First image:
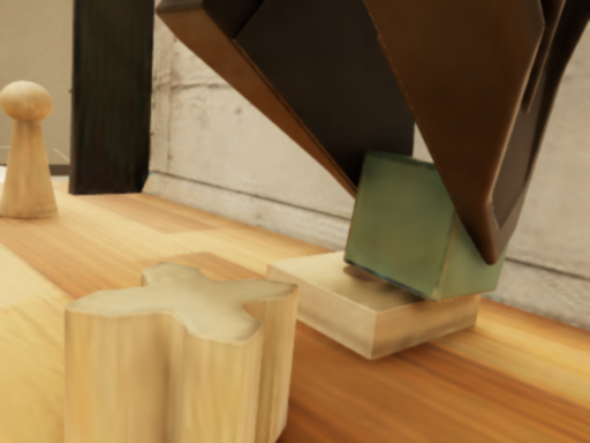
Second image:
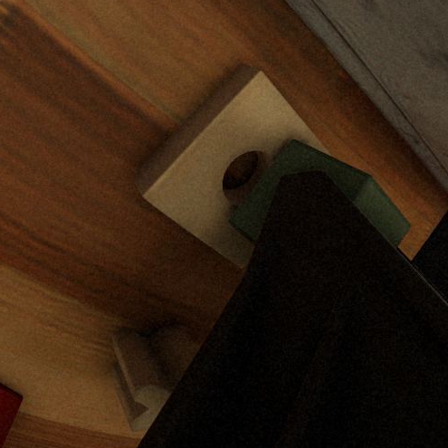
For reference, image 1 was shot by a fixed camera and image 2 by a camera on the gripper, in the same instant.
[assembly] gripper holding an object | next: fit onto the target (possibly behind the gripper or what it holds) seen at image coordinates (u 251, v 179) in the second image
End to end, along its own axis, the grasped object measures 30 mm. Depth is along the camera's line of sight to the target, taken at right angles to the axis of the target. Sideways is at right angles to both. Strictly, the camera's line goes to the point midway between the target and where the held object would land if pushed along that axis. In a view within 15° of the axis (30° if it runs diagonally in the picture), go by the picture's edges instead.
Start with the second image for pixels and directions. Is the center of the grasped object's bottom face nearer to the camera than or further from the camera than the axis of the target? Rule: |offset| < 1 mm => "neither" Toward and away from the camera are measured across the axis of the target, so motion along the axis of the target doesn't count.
further

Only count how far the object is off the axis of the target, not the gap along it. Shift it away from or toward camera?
Toward

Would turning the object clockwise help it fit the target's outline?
Yes.

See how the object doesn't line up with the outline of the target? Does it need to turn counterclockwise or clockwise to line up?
clockwise

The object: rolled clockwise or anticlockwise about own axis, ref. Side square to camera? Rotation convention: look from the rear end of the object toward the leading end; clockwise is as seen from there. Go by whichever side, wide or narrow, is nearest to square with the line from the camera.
clockwise

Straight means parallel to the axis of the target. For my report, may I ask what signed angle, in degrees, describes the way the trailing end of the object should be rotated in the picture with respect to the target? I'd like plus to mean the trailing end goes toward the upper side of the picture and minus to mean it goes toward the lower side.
-3.9°

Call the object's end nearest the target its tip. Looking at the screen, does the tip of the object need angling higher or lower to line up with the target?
Higher

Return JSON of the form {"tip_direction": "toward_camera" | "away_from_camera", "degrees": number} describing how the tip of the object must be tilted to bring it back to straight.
{"tip_direction": "away_from_camera", "degrees": 3.5}

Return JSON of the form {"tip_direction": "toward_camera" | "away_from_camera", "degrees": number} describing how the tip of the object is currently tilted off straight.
{"tip_direction": "toward_camera", "degrees": 3.5}
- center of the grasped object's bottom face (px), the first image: (418, 277)
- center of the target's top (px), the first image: (373, 272)
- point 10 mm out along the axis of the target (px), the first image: (377, 237)
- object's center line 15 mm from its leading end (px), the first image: (431, 221)
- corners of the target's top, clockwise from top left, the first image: (266, 261), (369, 247), (484, 284), (380, 312)
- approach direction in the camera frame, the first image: [-0.09, 0.98, 0.19]
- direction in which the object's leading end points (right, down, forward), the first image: [-0.18, 0.97, 0.19]
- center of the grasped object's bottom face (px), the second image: (287, 203)
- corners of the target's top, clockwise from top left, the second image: (261, 69), (339, 162), (245, 270), (141, 197)
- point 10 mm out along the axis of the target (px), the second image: (269, 195)
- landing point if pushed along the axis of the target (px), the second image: (283, 199)
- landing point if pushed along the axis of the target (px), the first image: (417, 286)

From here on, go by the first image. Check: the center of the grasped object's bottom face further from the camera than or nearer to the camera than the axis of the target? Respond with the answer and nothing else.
nearer

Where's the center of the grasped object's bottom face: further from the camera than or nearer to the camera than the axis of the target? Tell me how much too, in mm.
6.6 mm nearer
